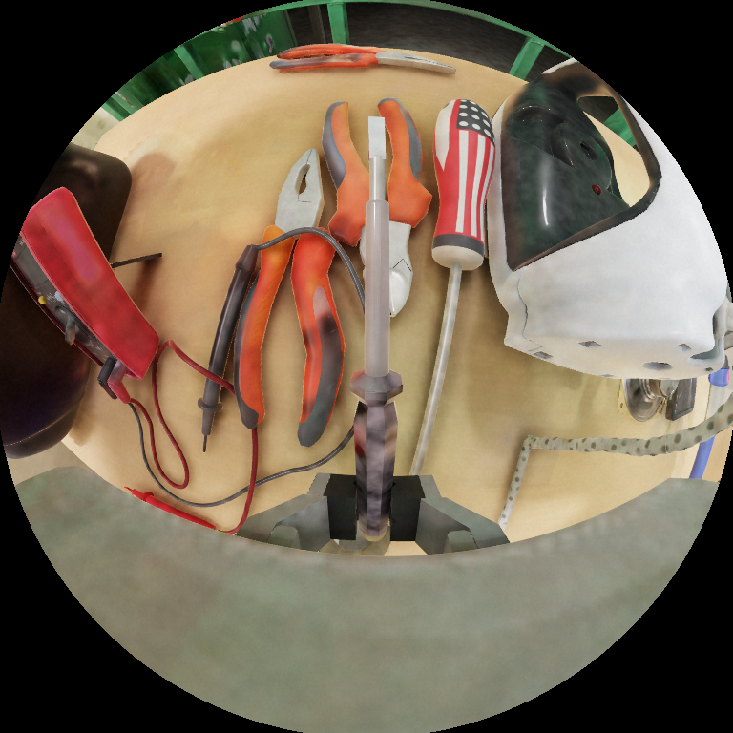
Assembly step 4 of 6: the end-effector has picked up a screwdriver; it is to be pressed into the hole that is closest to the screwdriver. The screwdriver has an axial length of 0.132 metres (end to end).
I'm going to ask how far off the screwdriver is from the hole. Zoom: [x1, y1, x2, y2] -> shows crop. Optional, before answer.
[300, 440, 450, 590]
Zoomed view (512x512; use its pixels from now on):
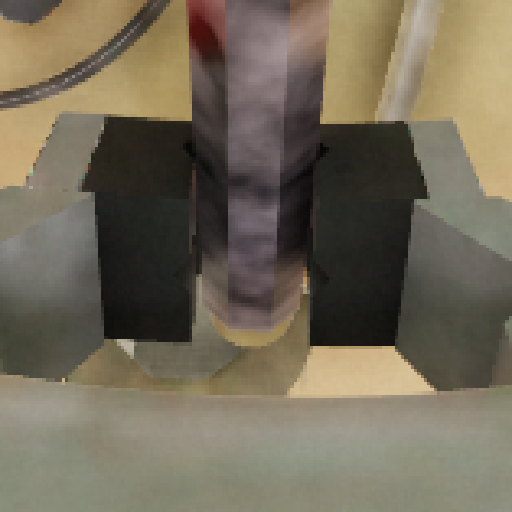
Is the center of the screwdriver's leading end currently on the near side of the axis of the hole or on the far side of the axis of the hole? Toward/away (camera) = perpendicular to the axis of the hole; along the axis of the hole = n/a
Near side
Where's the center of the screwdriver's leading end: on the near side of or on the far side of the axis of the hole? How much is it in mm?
Near side, 1.4 mm
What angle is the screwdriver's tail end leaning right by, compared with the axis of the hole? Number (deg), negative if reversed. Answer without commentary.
0.7
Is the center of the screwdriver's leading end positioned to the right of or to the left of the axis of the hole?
Right
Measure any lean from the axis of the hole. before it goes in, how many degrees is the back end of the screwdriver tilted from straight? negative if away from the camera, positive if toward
-3.3°
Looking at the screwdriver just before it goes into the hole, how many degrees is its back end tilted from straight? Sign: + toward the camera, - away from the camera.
-3.3°
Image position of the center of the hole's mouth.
(182,323)
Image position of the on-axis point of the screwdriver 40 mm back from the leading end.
(257,113)
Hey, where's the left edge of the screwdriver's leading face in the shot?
(210,317)
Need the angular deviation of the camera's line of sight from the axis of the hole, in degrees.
23.9°
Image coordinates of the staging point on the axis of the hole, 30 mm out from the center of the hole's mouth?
(166,208)
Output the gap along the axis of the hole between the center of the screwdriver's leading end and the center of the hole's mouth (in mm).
4.6 mm
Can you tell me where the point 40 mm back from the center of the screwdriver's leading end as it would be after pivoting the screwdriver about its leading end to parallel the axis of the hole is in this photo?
(253,132)
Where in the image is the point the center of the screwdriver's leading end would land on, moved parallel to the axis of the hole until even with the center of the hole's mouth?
(251,329)
